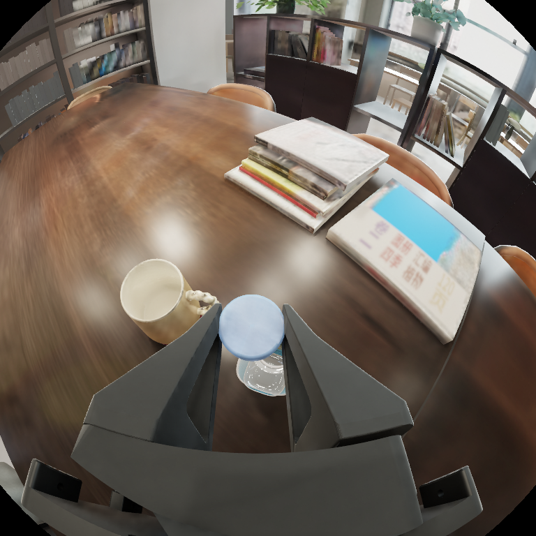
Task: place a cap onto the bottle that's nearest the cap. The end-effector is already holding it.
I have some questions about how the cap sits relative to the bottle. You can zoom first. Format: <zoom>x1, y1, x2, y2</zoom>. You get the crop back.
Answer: <zoom>170, 270, 310, 410</zoom>
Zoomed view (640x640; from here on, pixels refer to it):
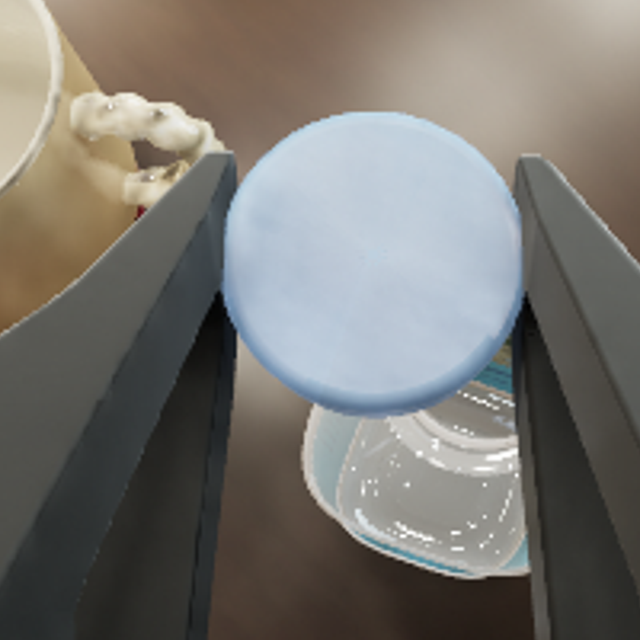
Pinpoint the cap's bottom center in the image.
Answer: (375,280)
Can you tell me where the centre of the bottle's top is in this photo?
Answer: (489,351)
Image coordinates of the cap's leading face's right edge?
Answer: (514,282)
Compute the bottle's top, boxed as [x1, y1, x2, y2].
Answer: [395, 264, 582, 442]
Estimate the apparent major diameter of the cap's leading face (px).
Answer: 277
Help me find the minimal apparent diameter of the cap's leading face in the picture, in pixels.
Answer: 268
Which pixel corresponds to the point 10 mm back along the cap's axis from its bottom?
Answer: (373,265)
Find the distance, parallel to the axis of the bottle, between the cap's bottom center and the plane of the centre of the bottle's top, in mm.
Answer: Unclear when looking along the axis: roughly 23 to 40 mm. A side view would settle it.
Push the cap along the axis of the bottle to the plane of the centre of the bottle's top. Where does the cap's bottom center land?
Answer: (379,355)
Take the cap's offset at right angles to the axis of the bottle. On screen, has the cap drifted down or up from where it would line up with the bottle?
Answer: Down
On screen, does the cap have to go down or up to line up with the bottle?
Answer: Up
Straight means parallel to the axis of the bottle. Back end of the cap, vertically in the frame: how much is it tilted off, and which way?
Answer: 8°, down
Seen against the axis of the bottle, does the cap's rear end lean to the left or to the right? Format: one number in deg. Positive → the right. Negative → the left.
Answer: 0
